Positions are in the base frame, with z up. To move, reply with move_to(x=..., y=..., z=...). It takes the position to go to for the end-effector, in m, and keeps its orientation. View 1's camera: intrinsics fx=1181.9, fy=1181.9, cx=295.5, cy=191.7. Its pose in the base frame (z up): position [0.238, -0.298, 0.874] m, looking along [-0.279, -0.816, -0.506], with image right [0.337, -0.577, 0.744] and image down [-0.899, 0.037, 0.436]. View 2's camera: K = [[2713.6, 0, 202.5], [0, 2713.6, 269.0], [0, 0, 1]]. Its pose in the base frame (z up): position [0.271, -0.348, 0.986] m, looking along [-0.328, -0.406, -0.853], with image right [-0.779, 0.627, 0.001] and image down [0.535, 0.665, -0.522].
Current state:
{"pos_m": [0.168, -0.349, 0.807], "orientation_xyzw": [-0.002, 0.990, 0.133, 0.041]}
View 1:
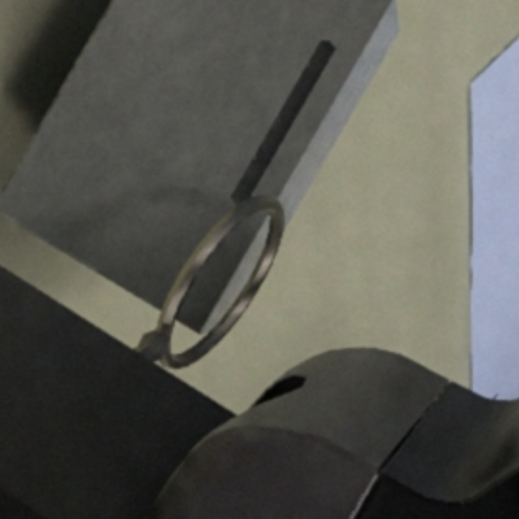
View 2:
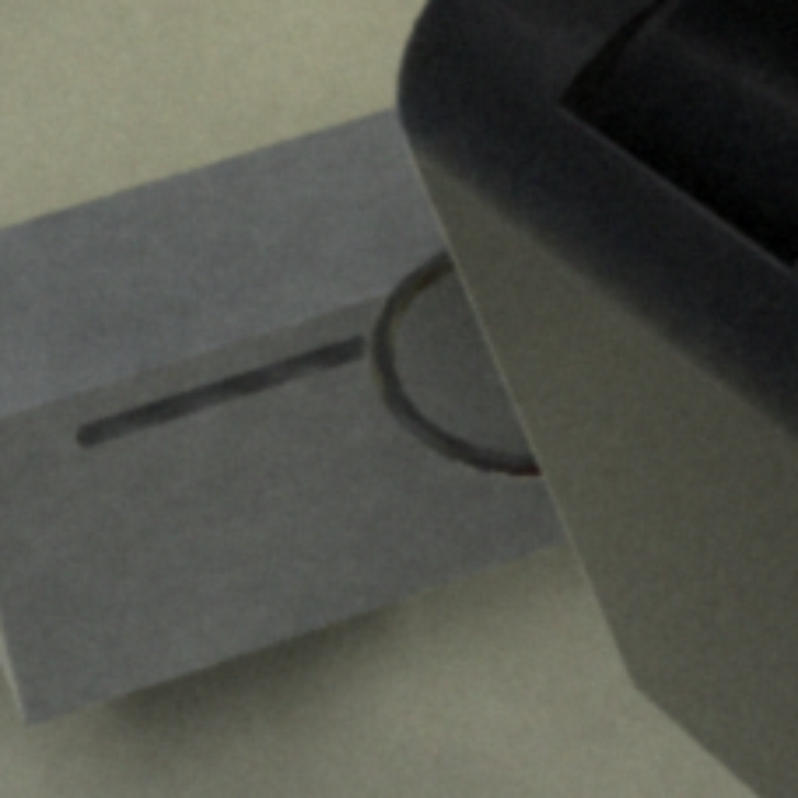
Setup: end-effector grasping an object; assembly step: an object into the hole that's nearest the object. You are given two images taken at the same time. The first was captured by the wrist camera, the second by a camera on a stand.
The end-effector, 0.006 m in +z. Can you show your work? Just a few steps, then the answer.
Now at [0.168, -0.349, 0.807]
Move by [0.000, 0.000, 0.006]
x: 0.168 + 0.000 = 0.168
y: -0.349 + 0.000 = -0.349
z: 0.807 + 0.006 = 0.813
=> move_to(x=0.168, y=-0.349, z=0.813)

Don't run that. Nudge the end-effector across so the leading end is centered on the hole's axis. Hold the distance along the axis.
move_to(x=0.185, y=-0.351, z=0.799)
